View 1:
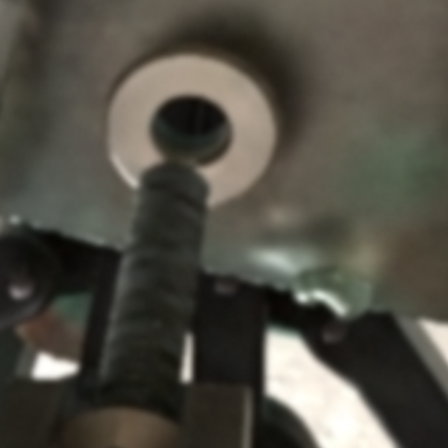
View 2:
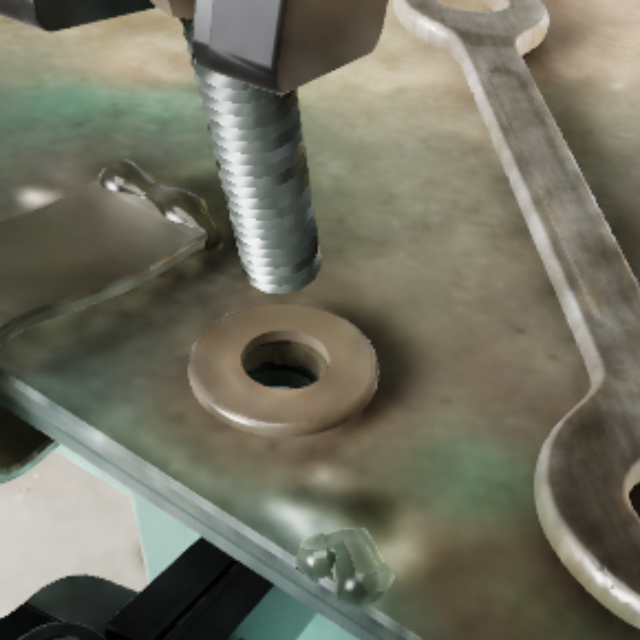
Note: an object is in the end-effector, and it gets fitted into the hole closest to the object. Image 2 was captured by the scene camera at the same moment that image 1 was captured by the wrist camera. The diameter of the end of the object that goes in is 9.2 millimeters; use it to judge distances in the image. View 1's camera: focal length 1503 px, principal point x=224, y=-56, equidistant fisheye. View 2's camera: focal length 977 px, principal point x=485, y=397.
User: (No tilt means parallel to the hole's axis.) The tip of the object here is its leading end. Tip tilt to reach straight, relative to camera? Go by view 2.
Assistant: 14.4° toward the camera.
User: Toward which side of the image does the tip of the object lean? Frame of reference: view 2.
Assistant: Right
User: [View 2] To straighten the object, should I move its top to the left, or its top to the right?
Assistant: Top to the right
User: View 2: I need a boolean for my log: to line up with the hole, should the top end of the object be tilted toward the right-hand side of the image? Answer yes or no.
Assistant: yes
